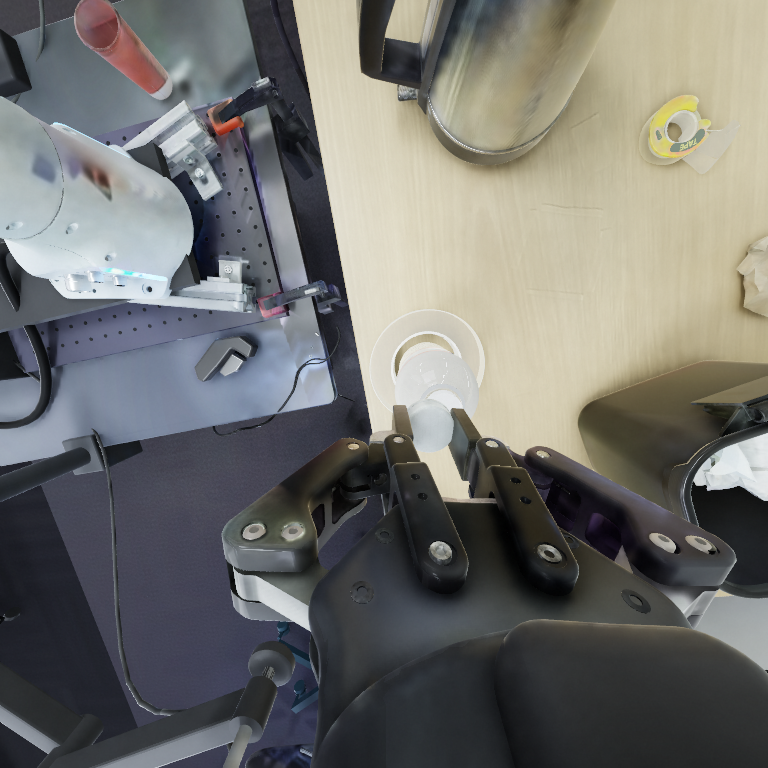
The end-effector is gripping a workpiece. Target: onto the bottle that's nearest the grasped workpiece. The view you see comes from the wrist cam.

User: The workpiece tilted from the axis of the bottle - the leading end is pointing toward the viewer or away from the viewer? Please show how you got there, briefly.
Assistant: Leading end at [426, 422]
10 mm back along its center line: [429, 429]
If it were straight, that would be at [427, 428]
The difference has a component of 1.8 px away from the viewer
At about 1.8 px/mm, that's 1.8 / 1.8 = 1.0 mm
Its tail end leans asin(1.0 / 10) = 6° that way, so its leading end points toward the viewer
So: toward
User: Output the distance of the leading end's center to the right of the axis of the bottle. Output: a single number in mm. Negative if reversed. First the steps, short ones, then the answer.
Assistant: Leading end at [426, 422], bottle at [444, 411]
Gap along the axis ≈ 12.9 mm
Pushed straight on, it lands at [425, 415]
Its miss has a component of 19.0 px to the left
Scale that way ≈ 1.67 px/mm
Offset = 19.0 / 1.67 = 11.4 mm
So: -11.4
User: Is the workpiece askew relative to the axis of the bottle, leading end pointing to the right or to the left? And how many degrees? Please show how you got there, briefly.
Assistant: Leading end at [426, 422]
10 mm back along its center line: [429, 429]
If it were straight, that would be at [427, 428]
The difference has a component of 1.1 px to the right
At about 1.88 px/mm, that's 1.1 / 1.88 = 0.6 mm
Its tail end leans asin(0.6 / 10) = 3° that way, so its leading end points to the left
So: left, 3°
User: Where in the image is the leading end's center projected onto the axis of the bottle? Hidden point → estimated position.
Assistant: [446, 417]
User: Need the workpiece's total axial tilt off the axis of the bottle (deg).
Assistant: 7°
